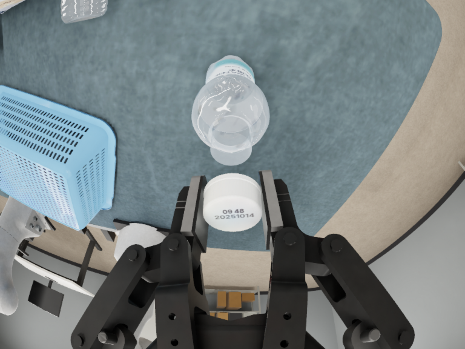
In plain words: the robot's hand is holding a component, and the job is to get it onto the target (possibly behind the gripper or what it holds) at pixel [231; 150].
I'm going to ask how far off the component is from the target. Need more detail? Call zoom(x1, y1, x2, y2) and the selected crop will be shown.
zoom(140, 100, 300, 260)
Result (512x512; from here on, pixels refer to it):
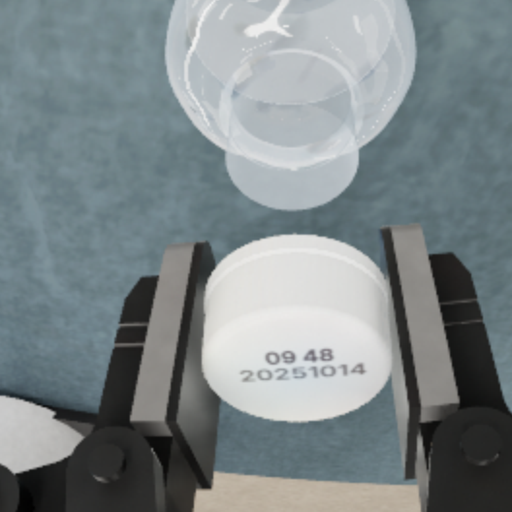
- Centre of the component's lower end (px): [296, 302]
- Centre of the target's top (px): [292, 160]
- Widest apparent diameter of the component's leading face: 183 px
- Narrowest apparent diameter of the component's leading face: 124 px
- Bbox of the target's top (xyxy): [225, 103, 359, 210]
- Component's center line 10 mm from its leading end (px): [297, 349]
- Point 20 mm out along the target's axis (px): [293, 233]
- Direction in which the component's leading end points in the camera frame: [0.00, -0.67, 0.74]
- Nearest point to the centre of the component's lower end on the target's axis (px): [293, 262]
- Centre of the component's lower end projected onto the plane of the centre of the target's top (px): [294, 198]
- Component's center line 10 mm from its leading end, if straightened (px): [297, 350]
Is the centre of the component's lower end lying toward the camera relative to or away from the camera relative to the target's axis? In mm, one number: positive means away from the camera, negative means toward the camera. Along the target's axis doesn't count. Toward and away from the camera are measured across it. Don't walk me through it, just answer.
9.3
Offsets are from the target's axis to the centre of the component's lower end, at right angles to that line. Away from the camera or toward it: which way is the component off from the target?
away
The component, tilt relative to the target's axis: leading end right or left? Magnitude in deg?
Right, 1°
